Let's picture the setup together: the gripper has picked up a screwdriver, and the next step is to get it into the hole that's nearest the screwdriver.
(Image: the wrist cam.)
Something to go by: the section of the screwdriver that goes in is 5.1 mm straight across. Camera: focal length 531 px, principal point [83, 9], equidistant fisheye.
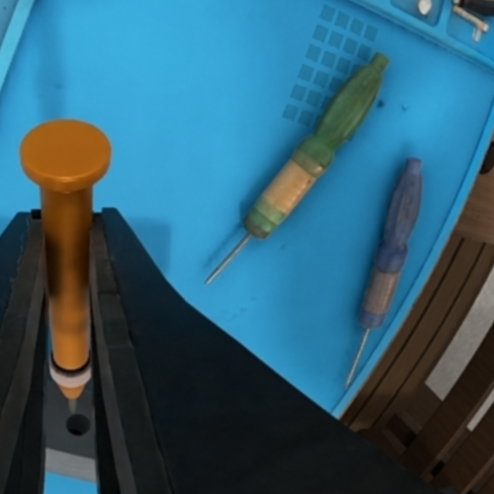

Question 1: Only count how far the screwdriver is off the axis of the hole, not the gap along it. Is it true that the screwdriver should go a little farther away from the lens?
No
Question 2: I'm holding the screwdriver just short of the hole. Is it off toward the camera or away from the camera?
It's off away from the camera.
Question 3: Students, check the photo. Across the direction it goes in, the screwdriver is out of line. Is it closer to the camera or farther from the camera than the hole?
Farther
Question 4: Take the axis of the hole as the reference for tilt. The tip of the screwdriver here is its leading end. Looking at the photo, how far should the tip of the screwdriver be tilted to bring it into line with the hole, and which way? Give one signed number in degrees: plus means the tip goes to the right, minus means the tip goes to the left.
-5°
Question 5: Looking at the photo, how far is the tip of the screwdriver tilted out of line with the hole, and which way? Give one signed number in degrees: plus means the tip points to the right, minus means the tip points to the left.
5°
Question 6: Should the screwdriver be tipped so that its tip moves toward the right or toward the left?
Its tip should move toward the left.
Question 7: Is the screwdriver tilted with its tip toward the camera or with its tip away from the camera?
It's tilted 2° with its tip toward the camera.
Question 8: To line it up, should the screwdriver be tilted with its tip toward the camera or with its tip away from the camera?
Tilt it 2° with its tip away from the camera.
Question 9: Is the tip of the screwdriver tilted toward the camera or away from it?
toward
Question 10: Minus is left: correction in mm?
3 mm
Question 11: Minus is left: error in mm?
-3 mm
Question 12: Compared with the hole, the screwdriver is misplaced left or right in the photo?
Left
